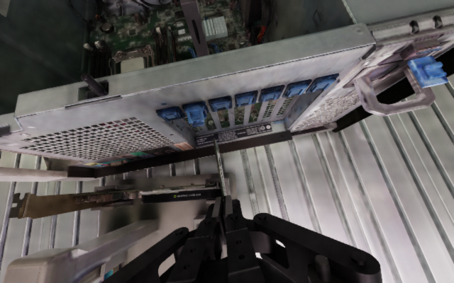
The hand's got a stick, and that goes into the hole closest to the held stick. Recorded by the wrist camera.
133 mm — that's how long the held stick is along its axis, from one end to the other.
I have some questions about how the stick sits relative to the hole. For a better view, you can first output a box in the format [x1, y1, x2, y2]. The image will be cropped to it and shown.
[80, 0, 350, 270]
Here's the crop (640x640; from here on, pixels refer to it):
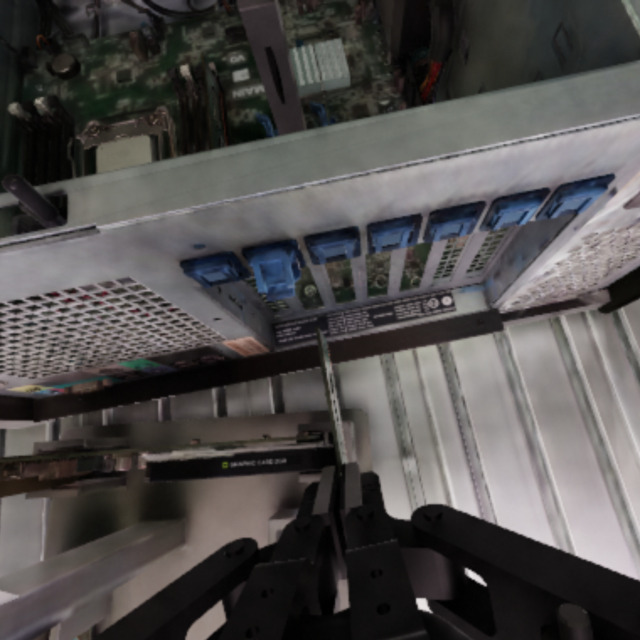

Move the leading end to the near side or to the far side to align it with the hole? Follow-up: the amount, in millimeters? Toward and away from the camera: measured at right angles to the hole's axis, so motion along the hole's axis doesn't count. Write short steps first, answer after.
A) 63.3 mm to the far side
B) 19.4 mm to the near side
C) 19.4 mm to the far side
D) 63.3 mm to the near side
Leading end at (321, 334), hole at (276, 77)
Gap along the axis ≈ 133.6 mm
Pushed straight in, it lands at (282, 110)
Its miss has a component of 32.9 px to the far side
Scale that way ≈ 1.7 px/mm
Offset = 32.9 / 1.7 = 19.4 mm
Final answer: B

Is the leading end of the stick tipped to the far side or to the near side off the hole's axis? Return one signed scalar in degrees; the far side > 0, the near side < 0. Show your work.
If it were straight, the stick would be seen about 74° from end-on
It's seen about 75° from end-on
Its back end leans 75 - 74 = 1° to the far side, so its leading end points to the near side
Final answer: -1
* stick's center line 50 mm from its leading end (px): (340, 444)
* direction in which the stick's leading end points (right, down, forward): [-0.18, -0.95, 0.24]
